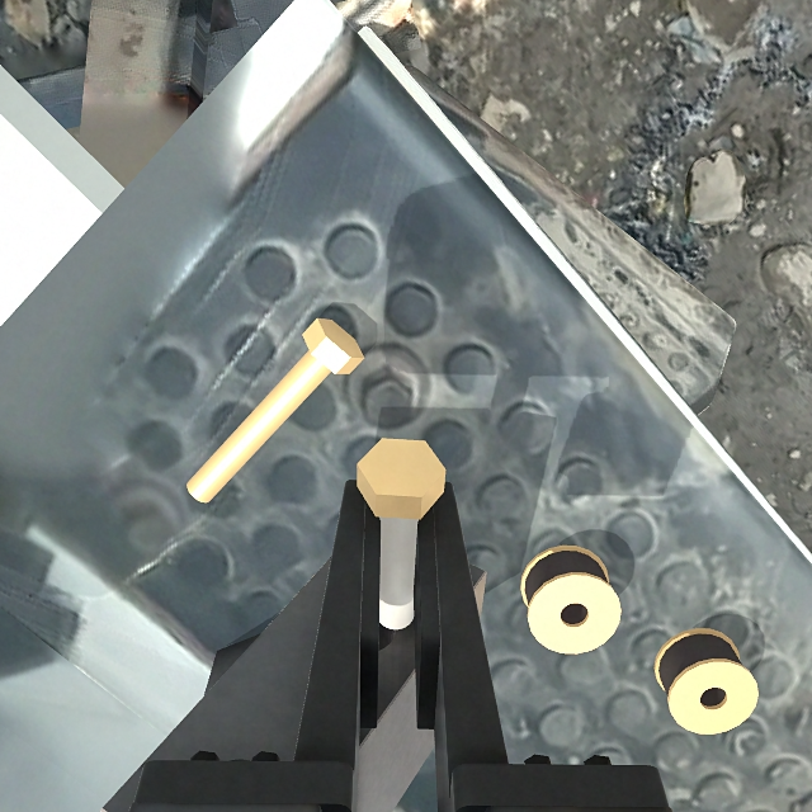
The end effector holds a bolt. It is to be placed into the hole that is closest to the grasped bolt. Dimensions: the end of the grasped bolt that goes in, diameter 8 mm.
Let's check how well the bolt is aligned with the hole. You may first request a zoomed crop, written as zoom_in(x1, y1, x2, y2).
zoom_in(280, 540, 500, 760)
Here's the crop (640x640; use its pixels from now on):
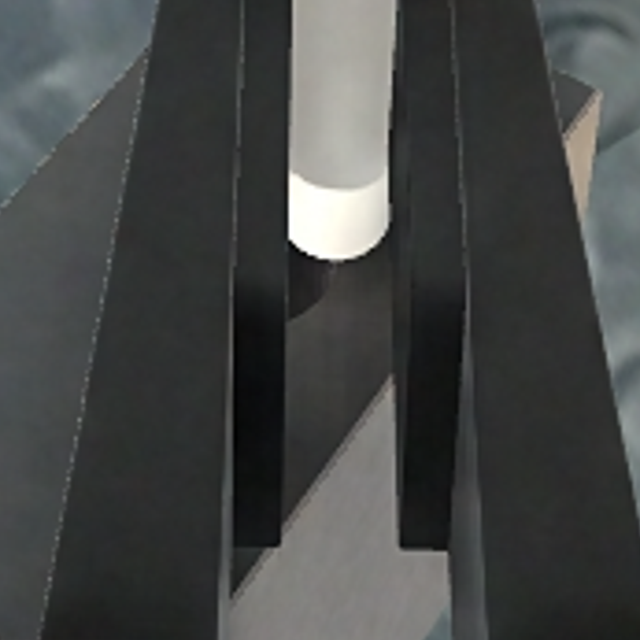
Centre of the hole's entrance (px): (251, 256)
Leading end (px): (335, 215)
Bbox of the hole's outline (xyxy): [165, 188, 336, 327]
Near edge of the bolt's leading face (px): (334, 262)
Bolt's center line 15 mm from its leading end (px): (340, 91)
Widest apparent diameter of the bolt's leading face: 109 px
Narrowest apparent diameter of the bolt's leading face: 92 px
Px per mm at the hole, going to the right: 13.7
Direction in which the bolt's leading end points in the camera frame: [-0.03, 0.73, 0.68]
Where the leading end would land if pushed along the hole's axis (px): (334, 232)
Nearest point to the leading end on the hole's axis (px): (251, 239)
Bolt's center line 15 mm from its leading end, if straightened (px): (341, 77)
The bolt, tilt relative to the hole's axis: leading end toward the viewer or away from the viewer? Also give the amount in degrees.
4.5° away
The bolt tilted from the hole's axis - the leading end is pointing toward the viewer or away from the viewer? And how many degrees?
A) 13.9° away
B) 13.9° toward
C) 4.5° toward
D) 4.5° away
D
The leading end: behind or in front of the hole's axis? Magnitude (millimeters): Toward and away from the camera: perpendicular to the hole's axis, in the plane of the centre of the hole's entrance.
2.3 mm behind
